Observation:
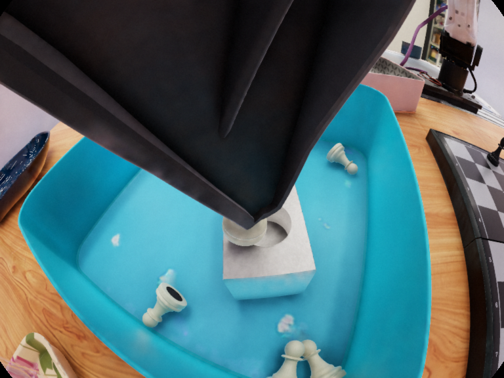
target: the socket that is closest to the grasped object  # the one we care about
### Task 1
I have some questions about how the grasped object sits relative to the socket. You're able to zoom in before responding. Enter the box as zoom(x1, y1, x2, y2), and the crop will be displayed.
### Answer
zoom(140, 160, 310, 330)
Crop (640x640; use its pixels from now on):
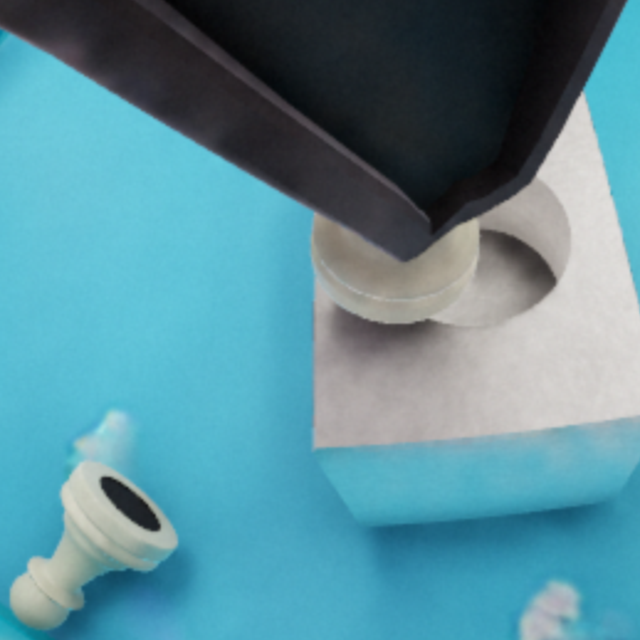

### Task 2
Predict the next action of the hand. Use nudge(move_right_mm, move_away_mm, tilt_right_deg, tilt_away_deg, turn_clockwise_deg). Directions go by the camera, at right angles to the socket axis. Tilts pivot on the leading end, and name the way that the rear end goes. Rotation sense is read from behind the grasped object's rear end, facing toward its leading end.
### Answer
nudge(8.1, 4.0, -9, -5, 0)
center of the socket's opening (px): (471, 235)
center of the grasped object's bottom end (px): (393, 255)
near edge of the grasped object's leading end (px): (399, 325)
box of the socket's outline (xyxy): [372, 157, 571, 325]
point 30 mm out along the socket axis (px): (463, 23)
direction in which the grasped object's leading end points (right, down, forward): [-0.09, 0.73, 0.67]
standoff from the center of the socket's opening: 4.1 mm
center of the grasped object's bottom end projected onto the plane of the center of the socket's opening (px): (397, 276)
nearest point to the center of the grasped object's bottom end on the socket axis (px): (470, 213)
